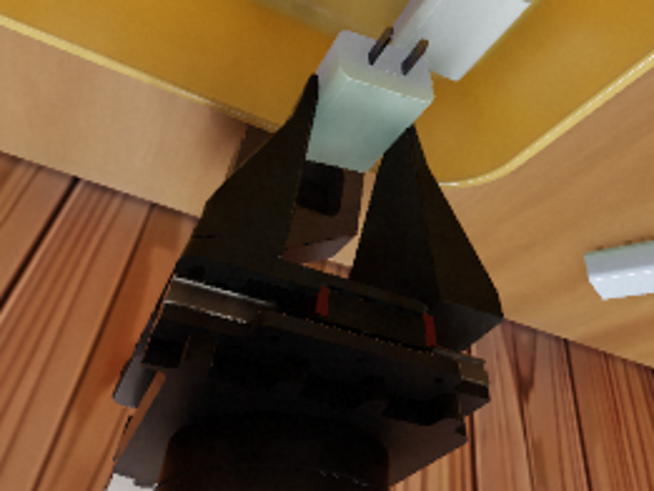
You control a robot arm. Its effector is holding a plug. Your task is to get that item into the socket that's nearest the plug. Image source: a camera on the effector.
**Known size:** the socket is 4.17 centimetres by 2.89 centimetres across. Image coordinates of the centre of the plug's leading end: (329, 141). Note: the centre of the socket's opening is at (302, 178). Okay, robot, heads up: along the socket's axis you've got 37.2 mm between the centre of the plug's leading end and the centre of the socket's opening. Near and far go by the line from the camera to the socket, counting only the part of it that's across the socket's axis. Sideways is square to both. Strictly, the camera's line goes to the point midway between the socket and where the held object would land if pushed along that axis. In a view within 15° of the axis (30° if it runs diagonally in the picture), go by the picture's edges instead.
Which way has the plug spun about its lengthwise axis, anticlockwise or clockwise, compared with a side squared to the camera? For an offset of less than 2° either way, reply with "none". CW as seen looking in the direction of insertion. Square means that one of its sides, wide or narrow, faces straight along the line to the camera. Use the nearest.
anticlockwise
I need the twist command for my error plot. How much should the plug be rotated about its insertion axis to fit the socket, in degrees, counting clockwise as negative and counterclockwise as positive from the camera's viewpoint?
-10°
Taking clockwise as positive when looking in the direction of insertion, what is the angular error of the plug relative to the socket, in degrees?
-10°
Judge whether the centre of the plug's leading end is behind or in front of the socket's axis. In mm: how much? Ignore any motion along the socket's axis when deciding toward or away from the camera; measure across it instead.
in front, 4.9 mm
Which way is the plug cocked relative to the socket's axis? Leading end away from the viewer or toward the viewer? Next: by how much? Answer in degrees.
0°
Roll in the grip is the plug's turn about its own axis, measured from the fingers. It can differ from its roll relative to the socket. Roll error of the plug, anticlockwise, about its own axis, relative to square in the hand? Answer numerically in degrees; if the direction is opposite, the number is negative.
+8
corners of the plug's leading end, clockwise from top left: (289, 107), (367, 129), (370, 174), (286, 155)
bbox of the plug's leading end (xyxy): [286, 107, 370, 174]
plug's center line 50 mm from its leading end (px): (390, 61)
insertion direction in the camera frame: [-0.44, 0.56, 0.70]
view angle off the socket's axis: 37°
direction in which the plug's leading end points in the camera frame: [-0.44, 0.56, 0.70]
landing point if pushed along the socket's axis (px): (296, 185)
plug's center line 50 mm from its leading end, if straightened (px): (390, 60)
